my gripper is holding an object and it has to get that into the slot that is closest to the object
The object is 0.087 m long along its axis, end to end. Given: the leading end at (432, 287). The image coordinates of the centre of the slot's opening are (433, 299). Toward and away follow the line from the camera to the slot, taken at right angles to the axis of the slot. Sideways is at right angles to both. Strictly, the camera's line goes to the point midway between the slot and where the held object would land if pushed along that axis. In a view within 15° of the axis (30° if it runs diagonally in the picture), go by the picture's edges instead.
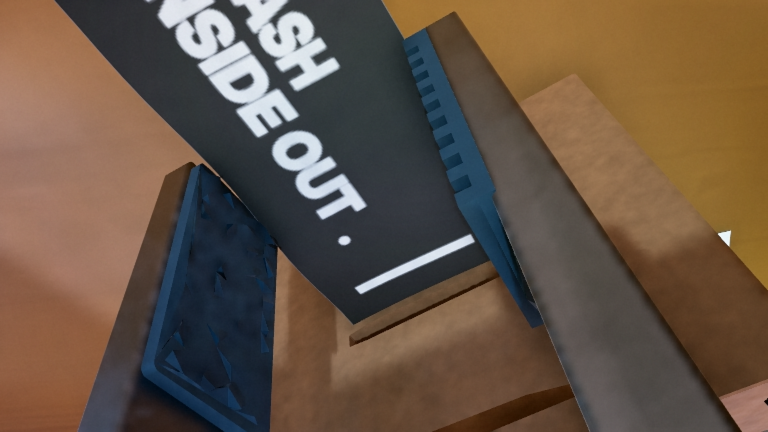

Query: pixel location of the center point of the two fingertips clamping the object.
(336, 152)
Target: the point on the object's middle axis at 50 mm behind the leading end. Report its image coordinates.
(302, 109)
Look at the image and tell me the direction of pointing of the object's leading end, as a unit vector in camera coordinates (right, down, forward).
[0.47, 0.66, 0.59]
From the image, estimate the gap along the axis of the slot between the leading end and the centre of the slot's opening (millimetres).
4 mm
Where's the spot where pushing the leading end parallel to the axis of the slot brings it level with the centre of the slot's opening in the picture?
(439, 296)
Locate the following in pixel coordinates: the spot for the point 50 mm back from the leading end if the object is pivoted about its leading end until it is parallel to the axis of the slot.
(297, 118)
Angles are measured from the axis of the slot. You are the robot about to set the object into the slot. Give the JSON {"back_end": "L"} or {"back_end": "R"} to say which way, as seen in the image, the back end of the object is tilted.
{"back_end": "R"}
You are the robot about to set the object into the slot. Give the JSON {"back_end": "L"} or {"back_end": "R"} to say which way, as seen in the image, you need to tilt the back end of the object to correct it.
{"back_end": "L"}
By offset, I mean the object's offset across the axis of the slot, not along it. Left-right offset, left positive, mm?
-2 mm
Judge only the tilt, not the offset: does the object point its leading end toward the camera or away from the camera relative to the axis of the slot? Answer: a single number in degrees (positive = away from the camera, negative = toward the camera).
-2
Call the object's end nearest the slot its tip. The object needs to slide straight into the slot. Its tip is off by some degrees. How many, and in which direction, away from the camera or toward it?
2 degrees, toward the camera.
